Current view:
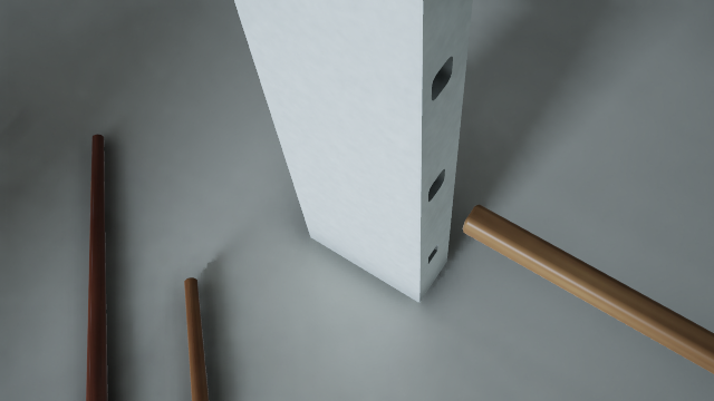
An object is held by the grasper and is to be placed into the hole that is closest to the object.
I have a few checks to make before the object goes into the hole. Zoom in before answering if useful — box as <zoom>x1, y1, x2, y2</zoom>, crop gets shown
<zoom>350, 140, 580, 370</zoom>
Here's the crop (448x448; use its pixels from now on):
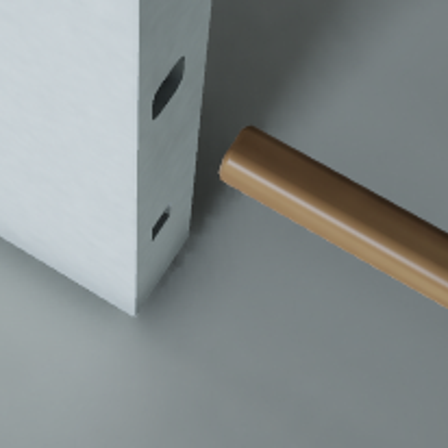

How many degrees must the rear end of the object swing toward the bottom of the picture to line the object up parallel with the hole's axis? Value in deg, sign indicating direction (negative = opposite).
-0.8

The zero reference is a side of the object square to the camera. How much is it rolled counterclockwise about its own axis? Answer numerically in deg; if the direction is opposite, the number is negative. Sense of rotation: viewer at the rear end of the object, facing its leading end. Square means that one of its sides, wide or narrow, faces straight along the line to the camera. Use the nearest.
-27.6

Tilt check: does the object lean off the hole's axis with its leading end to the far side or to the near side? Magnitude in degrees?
4.2° to the near side

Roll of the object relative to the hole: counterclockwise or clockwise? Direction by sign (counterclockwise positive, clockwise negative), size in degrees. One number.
-2.3

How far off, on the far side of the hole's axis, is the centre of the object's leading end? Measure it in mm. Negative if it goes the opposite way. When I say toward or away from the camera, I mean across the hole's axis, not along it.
-3.6
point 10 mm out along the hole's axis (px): [236, 124]
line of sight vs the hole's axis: 76.3°

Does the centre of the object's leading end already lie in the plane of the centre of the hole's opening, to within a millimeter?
no
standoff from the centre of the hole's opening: 11.6 mm
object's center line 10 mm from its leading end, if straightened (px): [303, 188]
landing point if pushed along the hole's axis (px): [150, 106]
